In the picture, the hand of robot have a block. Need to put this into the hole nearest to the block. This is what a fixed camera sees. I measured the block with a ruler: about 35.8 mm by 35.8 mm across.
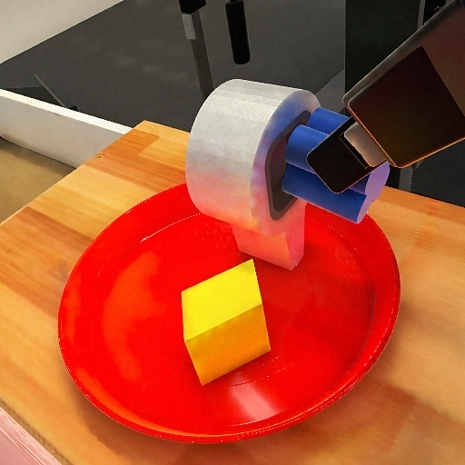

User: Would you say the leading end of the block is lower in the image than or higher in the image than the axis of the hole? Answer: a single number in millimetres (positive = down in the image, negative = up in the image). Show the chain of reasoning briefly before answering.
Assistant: Leading end at (301, 149), hole at (291, 166)
Gap along the axis ≈ 4.7 mm
Pushed straight in, it lands at (293, 147)
Its miss has a component of 18.3 px up in the image
Scale that way ≈ 2.08 px/mm
Offset = 18.3 / 2.08 = 8.8 mm
Answer: -8.8

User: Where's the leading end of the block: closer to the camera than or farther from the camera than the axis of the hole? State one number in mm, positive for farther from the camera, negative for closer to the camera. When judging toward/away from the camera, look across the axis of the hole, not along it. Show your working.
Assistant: Leading end at (301, 149), hole at (291, 166)
Gap along the axis ≈ 4.7 mm
Pushed straight in, it lands at (293, 147)
Its miss has a component of 3.3 px closer to the camera
Scale that way ≈ 0.89 px/mm
Offset = 3.3 / 0.89 = 3.7 mm
Answer: -3.7

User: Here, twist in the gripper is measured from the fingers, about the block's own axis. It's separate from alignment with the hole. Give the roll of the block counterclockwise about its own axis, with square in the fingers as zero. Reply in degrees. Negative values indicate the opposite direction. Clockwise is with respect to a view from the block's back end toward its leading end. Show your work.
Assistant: Across its leading end, its midline runs from (298, 178) to (306, 117)
Square in the fingers, that would run from (296, 180) to (308, 116)
So it's rolled about 6° counterclockwise
Answer: 6

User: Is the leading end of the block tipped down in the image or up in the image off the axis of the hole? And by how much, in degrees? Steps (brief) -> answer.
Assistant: Leading end at (301, 149)
30 mm back along its center line: (359, 173)
If it were straight, that would be at (361, 163)
The difference has a component of 9.2 px down in the image
At about 2.26 px/mm, that's 9.2 / 2.26 = 4.1 mm
Its back end leans asin(4.1 / 30) = 8° that way, so its leading end points up in the image
Answer: 8° up

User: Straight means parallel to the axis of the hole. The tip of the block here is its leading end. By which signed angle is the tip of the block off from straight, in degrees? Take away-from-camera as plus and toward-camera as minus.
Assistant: -5°

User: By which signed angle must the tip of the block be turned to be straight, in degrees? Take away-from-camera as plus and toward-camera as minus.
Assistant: +5°

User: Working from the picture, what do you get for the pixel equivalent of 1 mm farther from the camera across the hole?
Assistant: 0.9

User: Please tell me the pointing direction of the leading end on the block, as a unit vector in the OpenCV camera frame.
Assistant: [-0.82, -0.42, 0.39]
